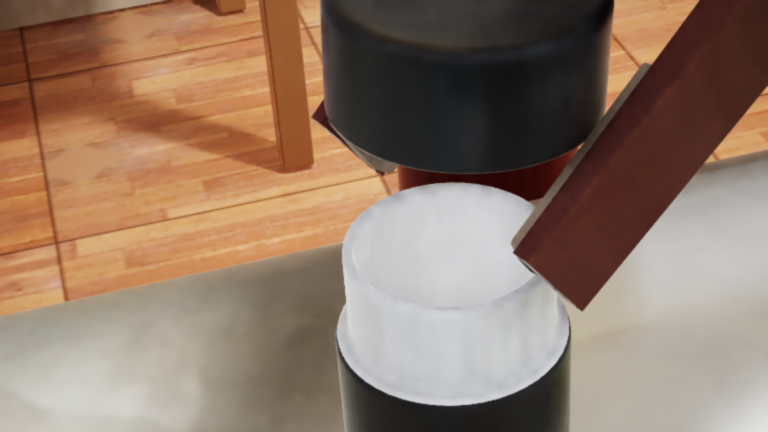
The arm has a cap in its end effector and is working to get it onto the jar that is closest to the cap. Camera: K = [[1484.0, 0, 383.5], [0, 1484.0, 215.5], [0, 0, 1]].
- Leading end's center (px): [464, 99]
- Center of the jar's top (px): [449, 242]
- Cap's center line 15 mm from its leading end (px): [465, 24]
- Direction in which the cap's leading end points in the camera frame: [0.01, 0.83, 0.56]
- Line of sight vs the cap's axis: 60 degrees
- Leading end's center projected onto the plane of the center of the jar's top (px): [469, 251]
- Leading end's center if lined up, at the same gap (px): [442, 91]
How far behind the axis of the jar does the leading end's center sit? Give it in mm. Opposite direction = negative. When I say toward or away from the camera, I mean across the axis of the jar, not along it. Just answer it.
-3
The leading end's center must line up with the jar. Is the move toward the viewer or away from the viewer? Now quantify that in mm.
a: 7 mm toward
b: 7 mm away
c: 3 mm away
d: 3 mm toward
c
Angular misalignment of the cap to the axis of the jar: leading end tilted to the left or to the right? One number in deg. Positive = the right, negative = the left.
-3
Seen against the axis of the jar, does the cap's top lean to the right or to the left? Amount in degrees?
Right, 3 degrees
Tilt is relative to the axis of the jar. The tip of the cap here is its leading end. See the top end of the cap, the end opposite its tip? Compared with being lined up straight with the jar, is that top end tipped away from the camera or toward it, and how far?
Away from the camera, 2 degrees.
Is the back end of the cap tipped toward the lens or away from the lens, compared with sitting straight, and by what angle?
Away from the lens, 2°
